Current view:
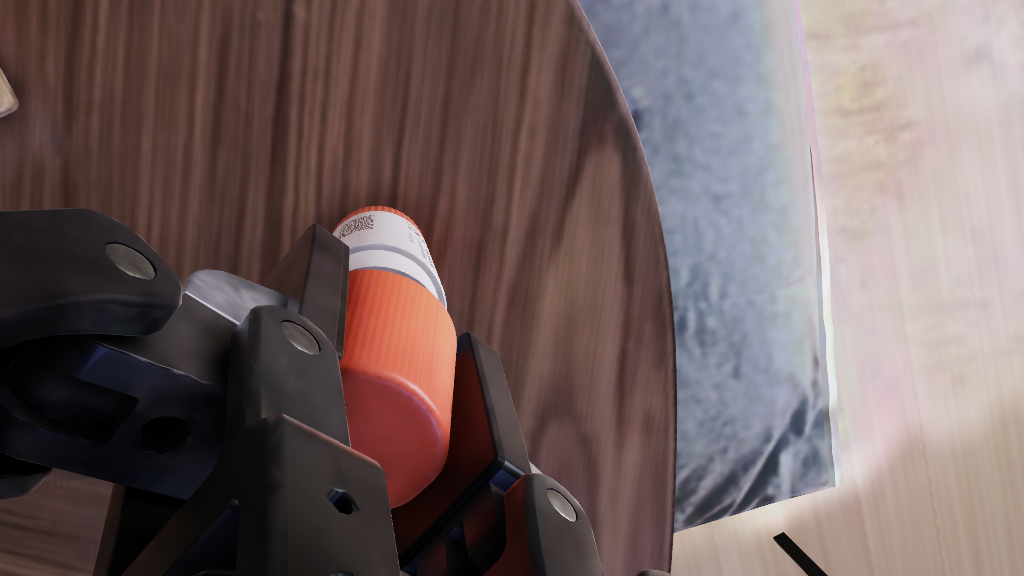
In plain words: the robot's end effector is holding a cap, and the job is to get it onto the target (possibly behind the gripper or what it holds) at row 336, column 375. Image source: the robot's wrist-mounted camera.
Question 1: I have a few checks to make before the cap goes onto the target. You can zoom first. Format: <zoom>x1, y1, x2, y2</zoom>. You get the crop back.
<zoom>200, 140, 530, 470</zoom>
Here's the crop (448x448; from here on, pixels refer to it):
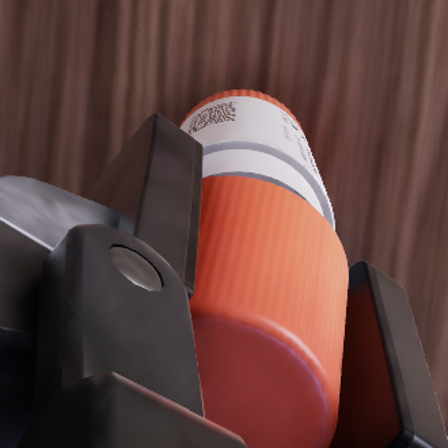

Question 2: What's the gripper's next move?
Swing the cap's rear end 7 degrees right and 21 degrees up in the image, pivoting on its leading end. Shift the cap 1 mm down in the image. Then push it straight on.
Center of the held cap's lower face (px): (234, 273)
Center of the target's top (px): (238, 266)
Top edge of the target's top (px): (235, 170)
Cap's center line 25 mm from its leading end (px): (205, 413)
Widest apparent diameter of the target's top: 197 px
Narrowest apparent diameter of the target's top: 187 px
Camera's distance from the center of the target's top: 15.1 cm
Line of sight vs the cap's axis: 35 degrees
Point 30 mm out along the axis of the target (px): (236, 336)
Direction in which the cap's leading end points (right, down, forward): [-0.02, -0.51, 0.86]

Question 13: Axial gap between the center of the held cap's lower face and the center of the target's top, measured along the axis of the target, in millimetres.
Unclear when looking along the axis: about 0 to 16 mm. A side view would help.
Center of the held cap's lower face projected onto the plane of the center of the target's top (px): (235, 262)
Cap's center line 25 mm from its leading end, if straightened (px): (232, 333)
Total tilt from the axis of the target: 22 degrees
